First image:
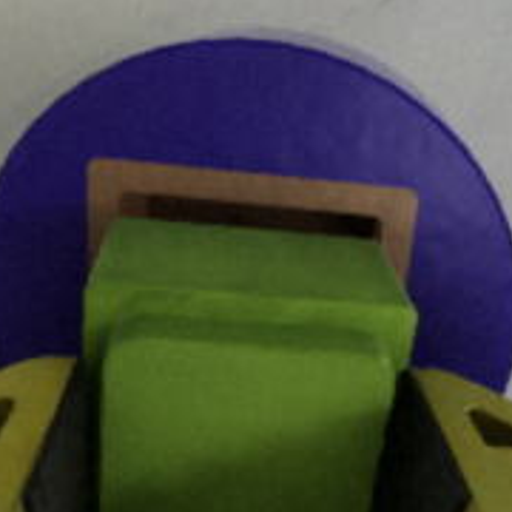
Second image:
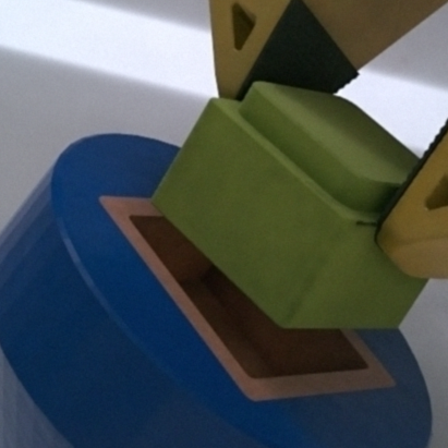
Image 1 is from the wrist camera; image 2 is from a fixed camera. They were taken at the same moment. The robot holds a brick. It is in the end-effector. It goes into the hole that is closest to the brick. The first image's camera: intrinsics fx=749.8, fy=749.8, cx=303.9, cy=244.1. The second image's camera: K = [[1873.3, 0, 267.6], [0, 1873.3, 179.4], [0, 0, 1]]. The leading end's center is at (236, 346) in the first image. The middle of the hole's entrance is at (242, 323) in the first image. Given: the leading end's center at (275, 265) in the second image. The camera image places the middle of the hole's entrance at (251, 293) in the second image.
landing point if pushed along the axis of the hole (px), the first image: (243, 325)
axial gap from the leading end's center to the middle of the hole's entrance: 6 mm
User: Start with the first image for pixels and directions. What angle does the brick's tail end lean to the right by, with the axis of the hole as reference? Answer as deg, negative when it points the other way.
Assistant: 9
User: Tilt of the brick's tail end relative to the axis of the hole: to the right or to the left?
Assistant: right
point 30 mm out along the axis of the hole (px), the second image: (370, 155)
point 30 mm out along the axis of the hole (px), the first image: (199, 463)
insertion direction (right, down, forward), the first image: [0.06, -0.34, 0.94]
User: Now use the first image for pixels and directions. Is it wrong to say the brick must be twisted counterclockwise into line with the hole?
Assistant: No
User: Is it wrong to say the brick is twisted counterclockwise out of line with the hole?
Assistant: Yes
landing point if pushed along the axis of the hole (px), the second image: (252, 293)
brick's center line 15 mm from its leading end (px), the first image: (239, 415)
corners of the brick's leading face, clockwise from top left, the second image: (146, 200), (271, 211), (400, 329), (280, 329)
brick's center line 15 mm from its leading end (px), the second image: (324, 186)
